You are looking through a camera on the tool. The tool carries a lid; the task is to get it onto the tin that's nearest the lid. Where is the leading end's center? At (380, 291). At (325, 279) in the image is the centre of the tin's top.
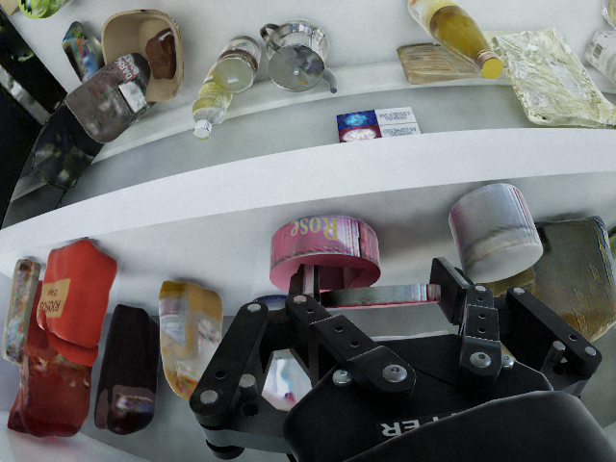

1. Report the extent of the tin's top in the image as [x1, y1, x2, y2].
[269, 253, 381, 296]
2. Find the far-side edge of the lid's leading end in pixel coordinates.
(376, 295)
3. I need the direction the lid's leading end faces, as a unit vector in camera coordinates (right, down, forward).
[-0.01, -0.96, 0.28]
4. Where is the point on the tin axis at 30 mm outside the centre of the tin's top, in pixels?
(326, 328)
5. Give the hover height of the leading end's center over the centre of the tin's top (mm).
13.4
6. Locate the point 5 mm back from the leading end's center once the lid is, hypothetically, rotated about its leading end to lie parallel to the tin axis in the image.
(381, 300)
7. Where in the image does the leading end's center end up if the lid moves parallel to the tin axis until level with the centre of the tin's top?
(377, 268)
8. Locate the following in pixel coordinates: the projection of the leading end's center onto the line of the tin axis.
(325, 300)
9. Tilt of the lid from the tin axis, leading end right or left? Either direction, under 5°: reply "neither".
neither
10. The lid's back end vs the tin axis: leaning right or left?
left
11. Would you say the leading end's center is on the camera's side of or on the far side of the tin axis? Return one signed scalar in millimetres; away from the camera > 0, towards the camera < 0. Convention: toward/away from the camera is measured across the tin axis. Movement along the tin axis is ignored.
-8.3
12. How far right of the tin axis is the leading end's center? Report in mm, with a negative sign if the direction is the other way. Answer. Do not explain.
30.4
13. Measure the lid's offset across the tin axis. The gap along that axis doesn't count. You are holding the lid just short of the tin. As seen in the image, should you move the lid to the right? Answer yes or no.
No
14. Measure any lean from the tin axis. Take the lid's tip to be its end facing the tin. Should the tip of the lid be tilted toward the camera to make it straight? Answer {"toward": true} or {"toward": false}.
{"toward": false}
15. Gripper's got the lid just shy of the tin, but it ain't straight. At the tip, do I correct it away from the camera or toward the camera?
Away
